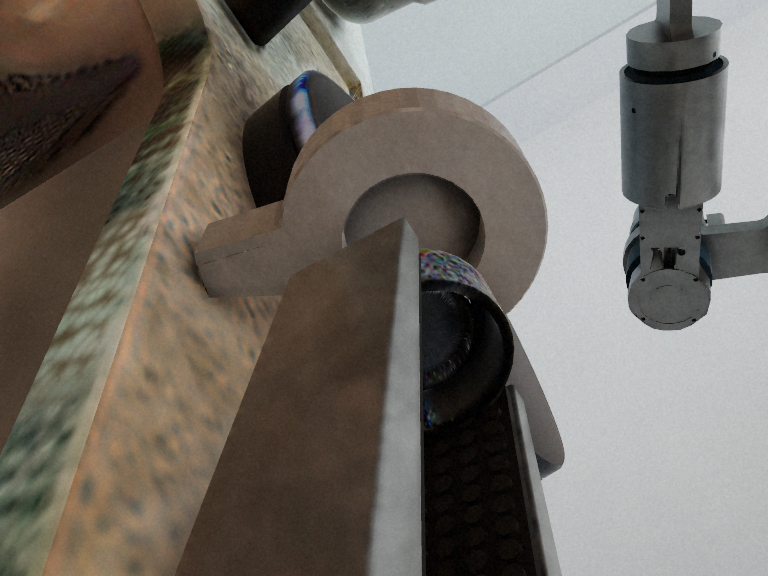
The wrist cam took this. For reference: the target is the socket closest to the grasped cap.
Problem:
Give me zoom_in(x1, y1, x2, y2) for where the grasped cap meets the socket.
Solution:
zoom_in(190, 120, 590, 520)
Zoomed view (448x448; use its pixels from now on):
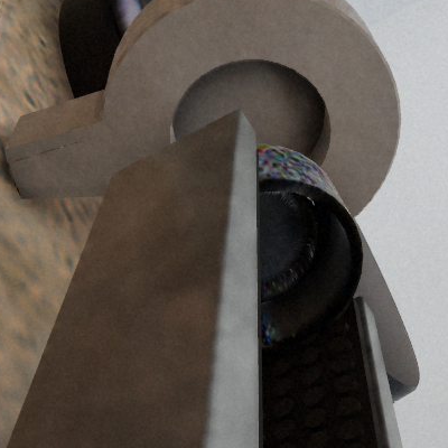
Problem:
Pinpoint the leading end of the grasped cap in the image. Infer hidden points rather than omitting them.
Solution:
(250, 226)
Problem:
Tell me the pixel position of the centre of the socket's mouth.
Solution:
(250, 136)
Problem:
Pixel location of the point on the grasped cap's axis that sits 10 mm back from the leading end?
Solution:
(262, 259)
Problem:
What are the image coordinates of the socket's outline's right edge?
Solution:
(331, 127)
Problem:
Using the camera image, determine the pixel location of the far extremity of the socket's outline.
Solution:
(258, 205)
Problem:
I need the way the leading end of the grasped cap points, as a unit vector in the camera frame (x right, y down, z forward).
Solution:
[-0.13, -0.43, 0.89]
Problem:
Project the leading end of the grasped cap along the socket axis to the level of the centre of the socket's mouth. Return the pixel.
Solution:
(242, 144)
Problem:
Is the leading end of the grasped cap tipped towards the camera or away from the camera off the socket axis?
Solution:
away
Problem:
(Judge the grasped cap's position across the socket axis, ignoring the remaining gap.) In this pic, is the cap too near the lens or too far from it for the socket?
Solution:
Too far
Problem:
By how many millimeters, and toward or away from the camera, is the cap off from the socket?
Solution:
2 mm away from the camera.
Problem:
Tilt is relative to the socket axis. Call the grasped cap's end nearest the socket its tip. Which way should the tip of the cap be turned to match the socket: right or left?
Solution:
Right
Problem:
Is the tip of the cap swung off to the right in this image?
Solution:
No.
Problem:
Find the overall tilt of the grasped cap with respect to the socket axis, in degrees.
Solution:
8
